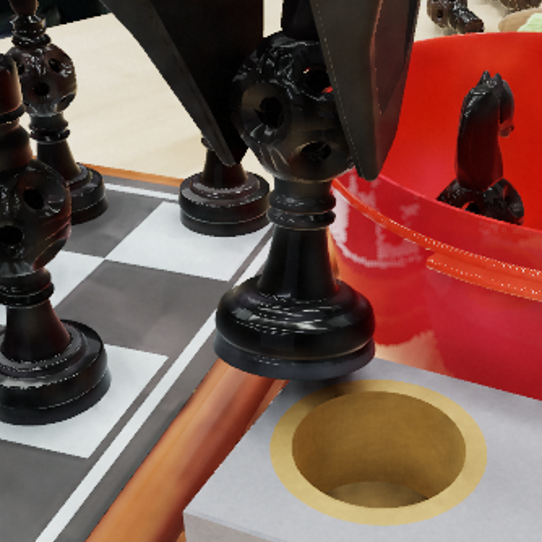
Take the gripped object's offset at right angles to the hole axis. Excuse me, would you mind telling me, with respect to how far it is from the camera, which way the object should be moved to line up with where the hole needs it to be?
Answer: Nearer the camera
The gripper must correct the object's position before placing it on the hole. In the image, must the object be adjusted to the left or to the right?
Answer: To the right
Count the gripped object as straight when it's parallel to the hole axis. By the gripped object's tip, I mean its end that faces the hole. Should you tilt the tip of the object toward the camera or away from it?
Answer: away
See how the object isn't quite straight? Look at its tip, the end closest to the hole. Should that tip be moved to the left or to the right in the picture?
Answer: Right
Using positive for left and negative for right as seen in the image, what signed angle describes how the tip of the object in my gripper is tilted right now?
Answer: 2°
